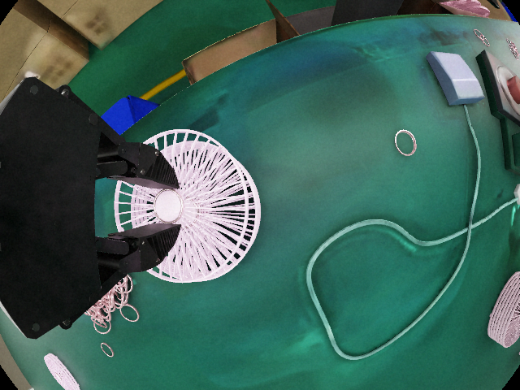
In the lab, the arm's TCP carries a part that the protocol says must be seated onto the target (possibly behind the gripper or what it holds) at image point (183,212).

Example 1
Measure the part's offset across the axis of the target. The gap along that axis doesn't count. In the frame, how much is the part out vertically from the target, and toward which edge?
6.5 mm, toward the top edge
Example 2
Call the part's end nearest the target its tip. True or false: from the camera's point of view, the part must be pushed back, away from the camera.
False
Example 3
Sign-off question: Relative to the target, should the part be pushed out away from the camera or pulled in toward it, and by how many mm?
In toward the camera, 4.8 mm
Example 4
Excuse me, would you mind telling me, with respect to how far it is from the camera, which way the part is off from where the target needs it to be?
Too far from the camera
